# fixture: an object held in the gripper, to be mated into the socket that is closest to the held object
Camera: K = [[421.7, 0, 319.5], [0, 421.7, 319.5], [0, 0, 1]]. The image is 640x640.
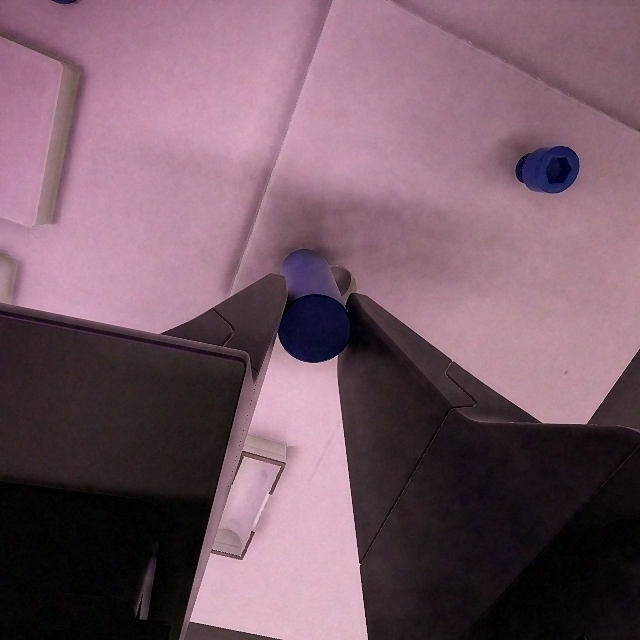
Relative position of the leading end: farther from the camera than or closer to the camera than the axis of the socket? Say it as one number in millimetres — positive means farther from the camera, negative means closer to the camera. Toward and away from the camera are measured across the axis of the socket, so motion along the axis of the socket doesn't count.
-8.4
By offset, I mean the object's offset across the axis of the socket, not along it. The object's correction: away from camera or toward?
Away from the camera.
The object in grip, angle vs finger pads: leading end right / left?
right
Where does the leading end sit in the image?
(305, 273)
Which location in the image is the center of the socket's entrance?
(331, 289)
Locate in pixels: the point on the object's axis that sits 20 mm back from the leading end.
(307, 290)
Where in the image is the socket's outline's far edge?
(337, 312)
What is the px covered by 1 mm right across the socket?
3.0
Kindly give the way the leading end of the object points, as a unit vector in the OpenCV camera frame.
[-0.07, -0.35, 0.94]
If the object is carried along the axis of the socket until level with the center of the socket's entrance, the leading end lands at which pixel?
(304, 271)
